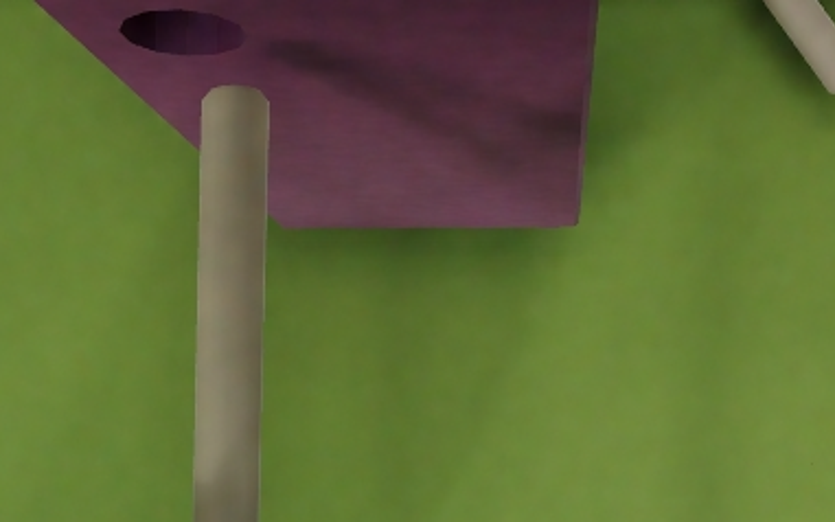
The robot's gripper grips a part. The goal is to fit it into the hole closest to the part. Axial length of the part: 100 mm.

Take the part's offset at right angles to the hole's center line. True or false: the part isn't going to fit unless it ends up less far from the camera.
False
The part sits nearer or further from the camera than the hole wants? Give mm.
Nearer, 1.7 mm.
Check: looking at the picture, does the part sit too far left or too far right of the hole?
Too far right
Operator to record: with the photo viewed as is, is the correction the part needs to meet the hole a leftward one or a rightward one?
Leftward
